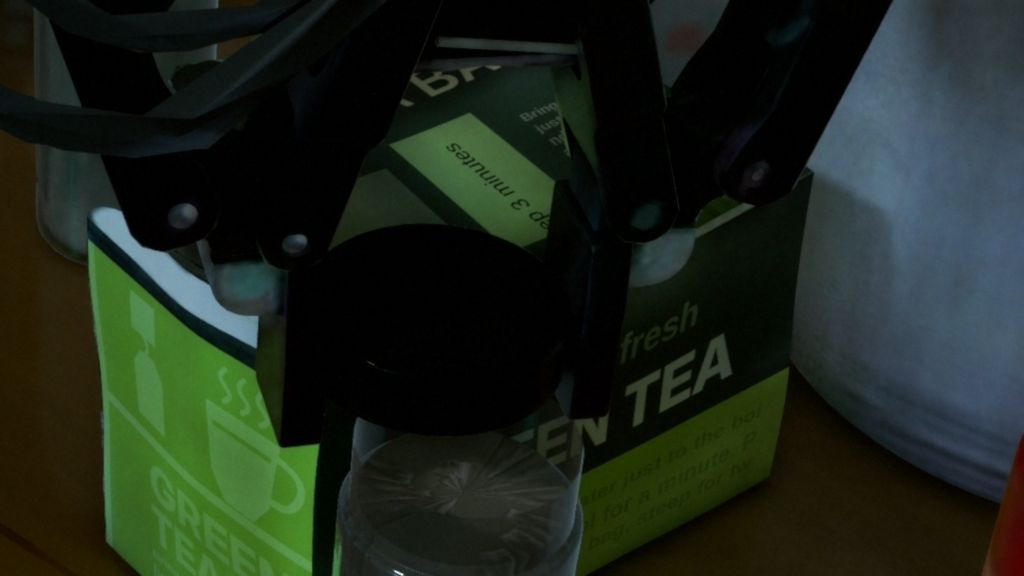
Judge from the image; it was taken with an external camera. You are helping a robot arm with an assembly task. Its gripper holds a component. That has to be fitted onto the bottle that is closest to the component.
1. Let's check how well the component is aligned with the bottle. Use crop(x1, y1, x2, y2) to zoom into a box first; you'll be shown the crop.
crop(150, 66, 660, 576)
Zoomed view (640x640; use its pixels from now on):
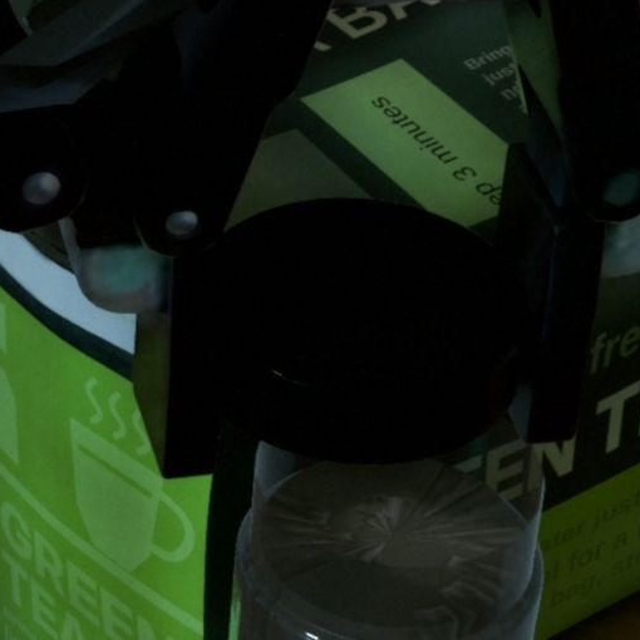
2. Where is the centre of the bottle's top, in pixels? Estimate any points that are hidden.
(392, 537)
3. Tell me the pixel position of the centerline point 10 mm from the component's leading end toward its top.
(360, 302)
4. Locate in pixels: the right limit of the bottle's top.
(526, 551)
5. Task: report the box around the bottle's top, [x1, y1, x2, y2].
[258, 451, 524, 628]
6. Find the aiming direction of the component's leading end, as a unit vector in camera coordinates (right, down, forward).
[-0.10, 0.81, 0.58]
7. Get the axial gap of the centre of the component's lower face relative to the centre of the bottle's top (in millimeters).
22
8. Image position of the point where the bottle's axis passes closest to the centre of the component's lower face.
(407, 412)
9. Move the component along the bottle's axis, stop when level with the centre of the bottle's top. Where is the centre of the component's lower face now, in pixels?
(341, 485)
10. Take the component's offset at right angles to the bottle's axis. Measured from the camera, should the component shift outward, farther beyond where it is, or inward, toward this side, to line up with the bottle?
Inward
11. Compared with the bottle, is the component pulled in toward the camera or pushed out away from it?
Pushed out
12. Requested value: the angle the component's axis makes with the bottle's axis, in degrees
0
